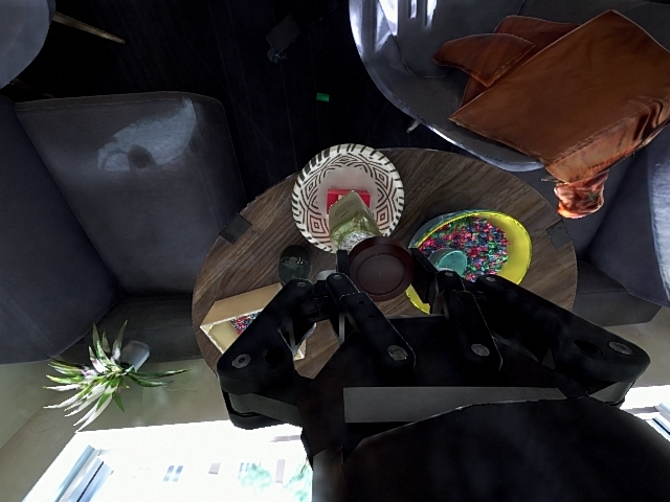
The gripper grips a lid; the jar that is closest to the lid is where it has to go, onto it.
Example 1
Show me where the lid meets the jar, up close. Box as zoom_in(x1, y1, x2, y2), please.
zoom_in(300, 190, 430, 320)
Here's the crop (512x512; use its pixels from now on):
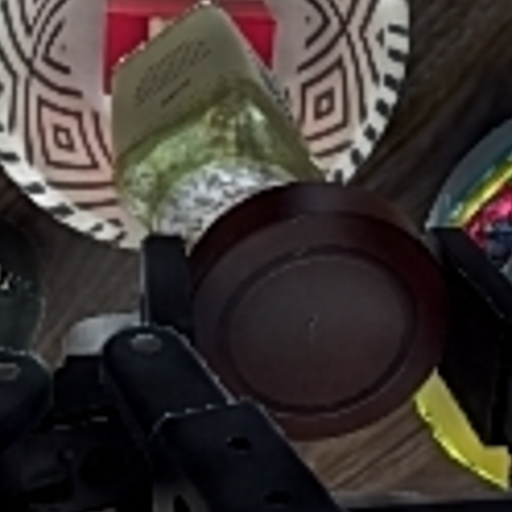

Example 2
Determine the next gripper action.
Move the lid 9.4 mm left and 10.4 mm away from the camera. Then slide it straight on.
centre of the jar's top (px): [234, 237]
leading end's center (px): [303, 296]
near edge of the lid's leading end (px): [271, 185]
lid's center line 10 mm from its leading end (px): [314, 328]
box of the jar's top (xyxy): [150, 158, 320, 308]
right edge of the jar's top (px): [318, 212]
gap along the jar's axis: 46.1 mm
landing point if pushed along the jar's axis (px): [263, 185]
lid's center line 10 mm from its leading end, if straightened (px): [314, 328]
